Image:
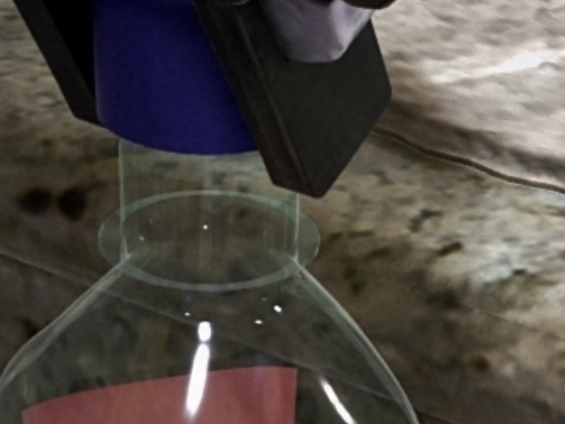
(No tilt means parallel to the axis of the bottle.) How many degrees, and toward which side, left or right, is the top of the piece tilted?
2 degrees, left

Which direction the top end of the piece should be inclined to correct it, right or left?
It should be inclined to the right.

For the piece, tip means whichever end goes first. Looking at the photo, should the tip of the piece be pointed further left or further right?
It should be pointed further left.

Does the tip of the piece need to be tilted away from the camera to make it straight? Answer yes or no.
no
